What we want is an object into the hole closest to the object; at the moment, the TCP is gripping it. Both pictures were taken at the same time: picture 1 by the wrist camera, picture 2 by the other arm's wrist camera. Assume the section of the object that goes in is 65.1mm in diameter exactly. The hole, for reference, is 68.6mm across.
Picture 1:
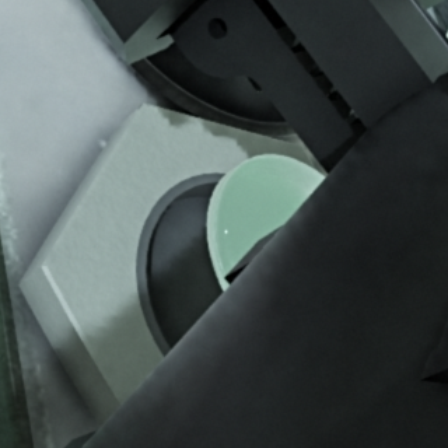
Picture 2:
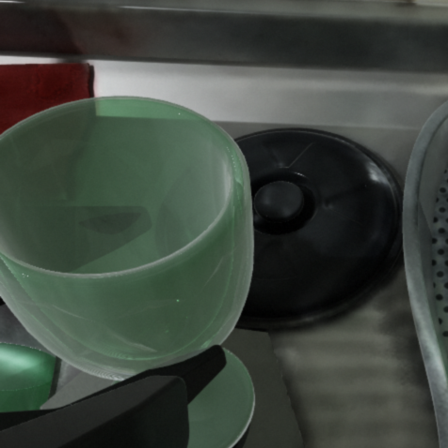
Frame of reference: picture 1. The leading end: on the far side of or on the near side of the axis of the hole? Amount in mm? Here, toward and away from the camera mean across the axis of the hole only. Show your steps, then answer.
Picture 1: leading end at (297, 262), hole at (250, 290)
Picture 2: leading end at (182, 405), hole at (170, 424)
Let g be the gap along the axis, d the offset away from picture 1's camera, and s the offset downward in picture 1
s ≈ -1.3 mm
In picture 1 it looks 15.7 mm out along the axis: 0.66 g + 0.75 d = 15.7
In picture 2 it looks 3.9 mm out along the axis: 0.46 g - 0.38 d - 0.8 s = 3.9
Solving: g = 13.6 mm, d = 9.0 mm
So: far side, 9.0 mm
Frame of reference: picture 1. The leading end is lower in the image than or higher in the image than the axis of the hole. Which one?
higher
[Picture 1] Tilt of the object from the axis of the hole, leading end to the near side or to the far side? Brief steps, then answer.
If it were straight, the object would be seen about 46° from end-on
It's seen about 52° from end-on
Its tail end leans 52 - 46 = 6° to the far side, so its leading end points to the near side
So: near side
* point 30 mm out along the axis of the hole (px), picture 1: (318, 257)
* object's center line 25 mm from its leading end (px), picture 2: (173, 379)
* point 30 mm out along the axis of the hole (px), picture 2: (151, 399)
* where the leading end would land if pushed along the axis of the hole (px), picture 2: (189, 416)
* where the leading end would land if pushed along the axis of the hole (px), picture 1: (268, 276)
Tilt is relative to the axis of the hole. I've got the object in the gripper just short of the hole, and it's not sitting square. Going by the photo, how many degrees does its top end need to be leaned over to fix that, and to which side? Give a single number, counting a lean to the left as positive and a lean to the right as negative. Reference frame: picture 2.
5°
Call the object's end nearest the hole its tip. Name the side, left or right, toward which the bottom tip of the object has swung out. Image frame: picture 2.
left
